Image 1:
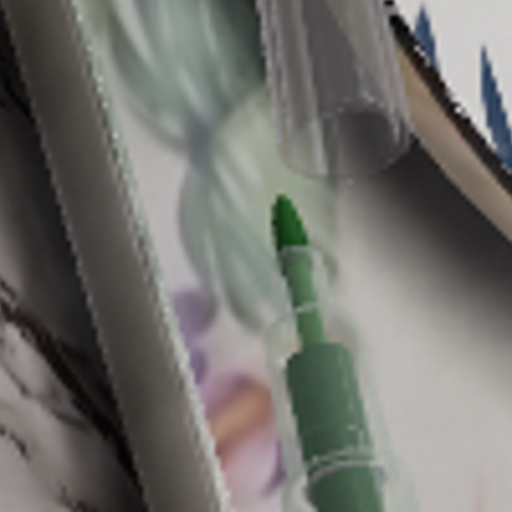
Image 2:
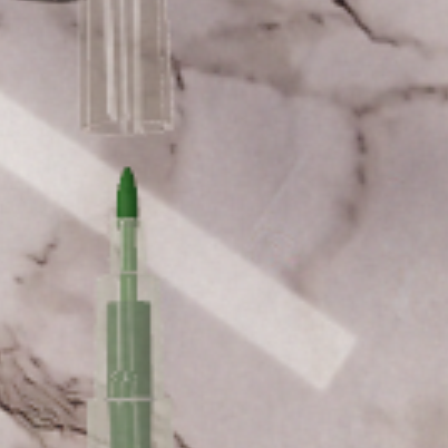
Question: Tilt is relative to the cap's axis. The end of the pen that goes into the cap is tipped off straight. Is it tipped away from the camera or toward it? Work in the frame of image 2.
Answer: away
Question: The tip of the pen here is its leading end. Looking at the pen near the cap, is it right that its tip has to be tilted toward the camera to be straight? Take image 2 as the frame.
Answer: Yes
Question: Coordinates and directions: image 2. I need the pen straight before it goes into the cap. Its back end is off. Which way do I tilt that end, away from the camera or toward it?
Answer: Away from the camera.
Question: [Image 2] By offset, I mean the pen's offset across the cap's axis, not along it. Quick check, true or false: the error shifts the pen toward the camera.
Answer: False
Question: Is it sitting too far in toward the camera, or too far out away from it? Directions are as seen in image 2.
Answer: Too far out away from it
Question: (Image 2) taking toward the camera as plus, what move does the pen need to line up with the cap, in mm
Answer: +5.6 mm
